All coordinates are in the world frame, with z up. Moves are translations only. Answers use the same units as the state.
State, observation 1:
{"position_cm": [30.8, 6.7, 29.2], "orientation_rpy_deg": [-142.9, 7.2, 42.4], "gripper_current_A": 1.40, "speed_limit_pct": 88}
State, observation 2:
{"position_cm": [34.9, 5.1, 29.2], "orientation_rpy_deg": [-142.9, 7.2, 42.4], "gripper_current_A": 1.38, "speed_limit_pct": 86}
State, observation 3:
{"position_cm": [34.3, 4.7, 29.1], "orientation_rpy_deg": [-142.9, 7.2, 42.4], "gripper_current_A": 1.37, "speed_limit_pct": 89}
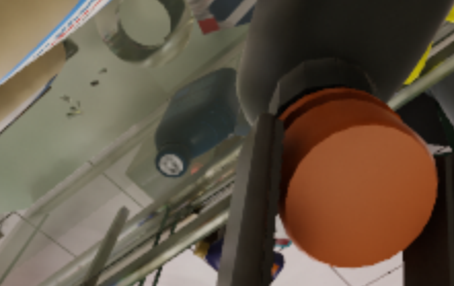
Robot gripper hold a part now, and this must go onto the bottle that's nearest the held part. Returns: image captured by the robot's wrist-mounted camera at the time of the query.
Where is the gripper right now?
[34.3, 4.7, 29.1]

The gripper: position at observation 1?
[30.8, 6.7, 29.2]

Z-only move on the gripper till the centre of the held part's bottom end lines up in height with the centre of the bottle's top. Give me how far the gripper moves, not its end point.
[0.0, 0.0, -0.5]
